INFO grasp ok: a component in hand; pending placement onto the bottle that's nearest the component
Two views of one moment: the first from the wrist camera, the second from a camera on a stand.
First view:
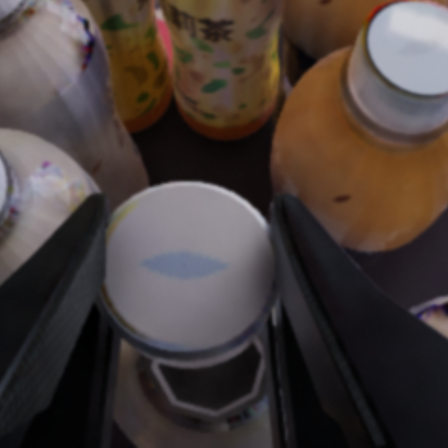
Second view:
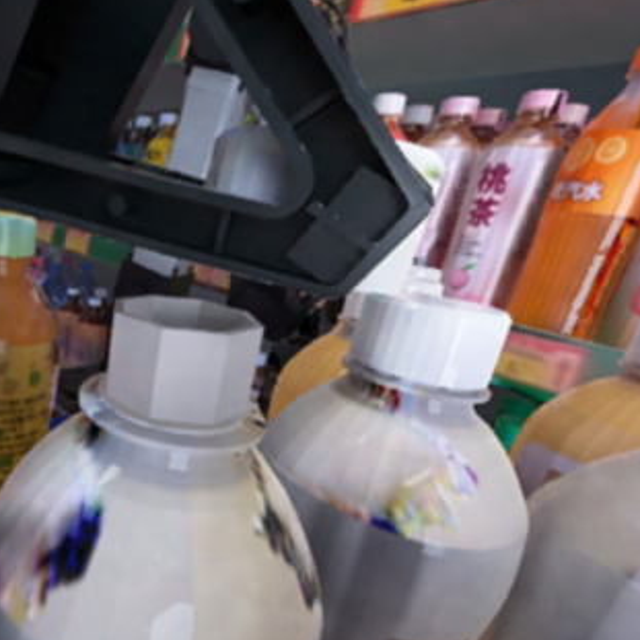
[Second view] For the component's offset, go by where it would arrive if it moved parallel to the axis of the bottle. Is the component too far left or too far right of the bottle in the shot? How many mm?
Right, 14.4 mm

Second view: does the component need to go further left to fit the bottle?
yes

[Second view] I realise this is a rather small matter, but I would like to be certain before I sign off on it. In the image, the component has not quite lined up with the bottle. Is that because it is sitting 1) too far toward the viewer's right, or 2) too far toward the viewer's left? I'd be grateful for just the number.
1

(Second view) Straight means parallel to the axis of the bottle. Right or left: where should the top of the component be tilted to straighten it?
left

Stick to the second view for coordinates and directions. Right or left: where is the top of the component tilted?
right

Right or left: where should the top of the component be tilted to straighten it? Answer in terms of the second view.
left
